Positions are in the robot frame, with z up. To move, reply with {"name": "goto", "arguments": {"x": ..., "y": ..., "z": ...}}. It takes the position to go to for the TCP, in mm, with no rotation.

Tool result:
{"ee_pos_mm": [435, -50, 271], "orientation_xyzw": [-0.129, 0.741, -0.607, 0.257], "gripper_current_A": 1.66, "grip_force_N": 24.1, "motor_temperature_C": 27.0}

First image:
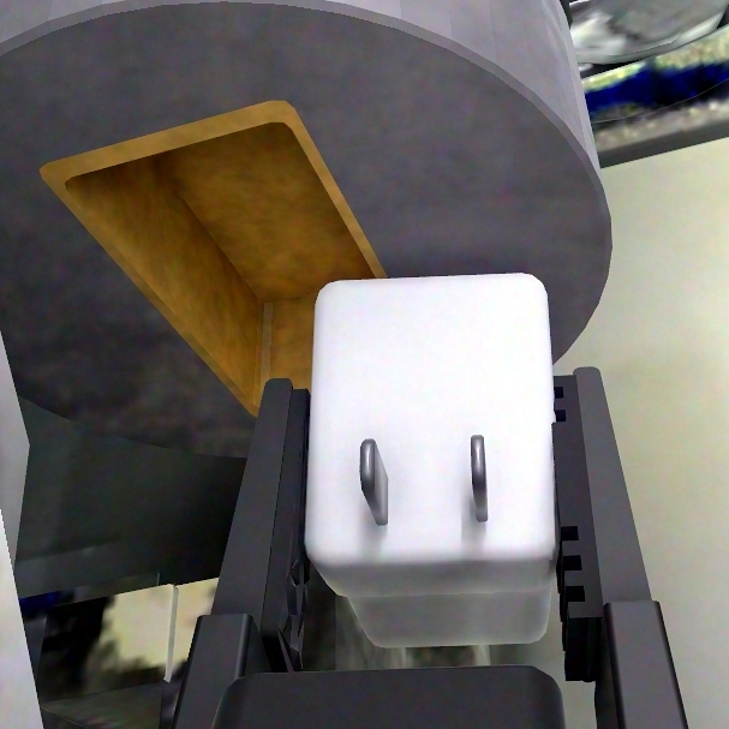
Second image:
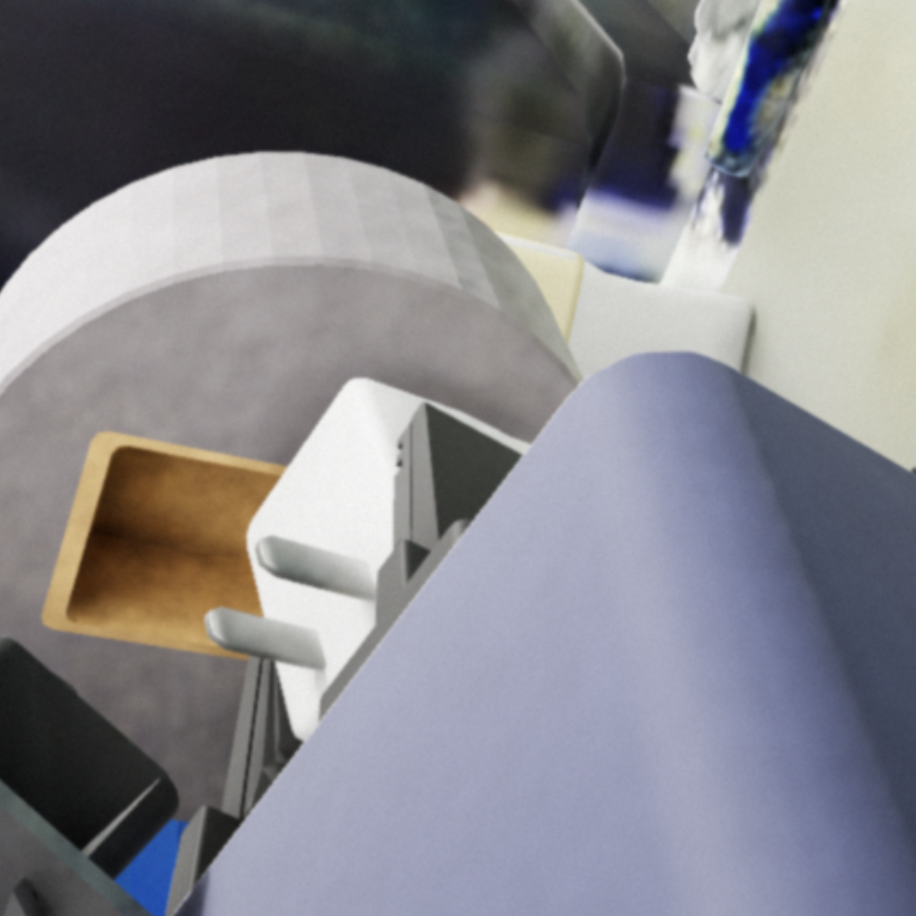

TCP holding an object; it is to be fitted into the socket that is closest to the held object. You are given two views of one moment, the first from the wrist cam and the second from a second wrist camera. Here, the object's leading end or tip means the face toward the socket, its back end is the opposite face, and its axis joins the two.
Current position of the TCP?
[435, -50, 271]
